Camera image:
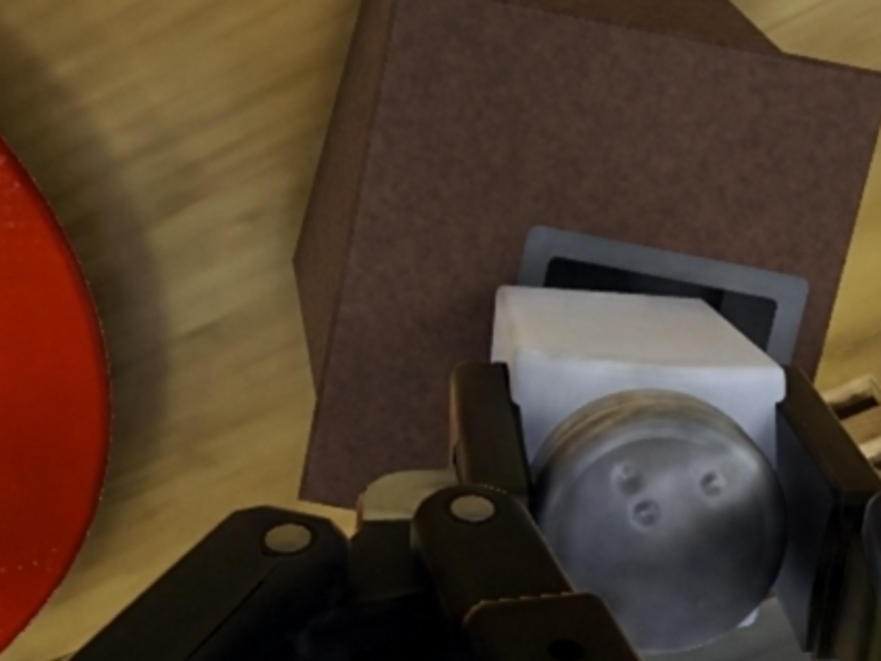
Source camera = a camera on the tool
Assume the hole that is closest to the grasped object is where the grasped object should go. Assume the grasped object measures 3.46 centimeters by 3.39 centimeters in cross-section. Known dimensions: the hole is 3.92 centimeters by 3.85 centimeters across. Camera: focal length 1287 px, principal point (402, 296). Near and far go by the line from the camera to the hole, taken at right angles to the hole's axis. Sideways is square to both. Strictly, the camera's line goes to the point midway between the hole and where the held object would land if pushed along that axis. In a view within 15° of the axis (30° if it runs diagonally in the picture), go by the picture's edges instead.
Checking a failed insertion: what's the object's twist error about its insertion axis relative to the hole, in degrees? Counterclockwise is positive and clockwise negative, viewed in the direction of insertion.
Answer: 7°
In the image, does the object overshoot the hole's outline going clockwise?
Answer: No.
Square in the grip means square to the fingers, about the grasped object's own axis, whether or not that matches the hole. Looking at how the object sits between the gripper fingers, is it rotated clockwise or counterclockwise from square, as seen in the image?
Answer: Clockwise
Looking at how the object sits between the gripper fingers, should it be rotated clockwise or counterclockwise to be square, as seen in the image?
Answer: Counterclockwise
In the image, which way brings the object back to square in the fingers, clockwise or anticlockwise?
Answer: anticlockwise
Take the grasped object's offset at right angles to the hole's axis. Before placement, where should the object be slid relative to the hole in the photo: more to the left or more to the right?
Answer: It should be slid more to the right.
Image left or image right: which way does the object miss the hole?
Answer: Image left
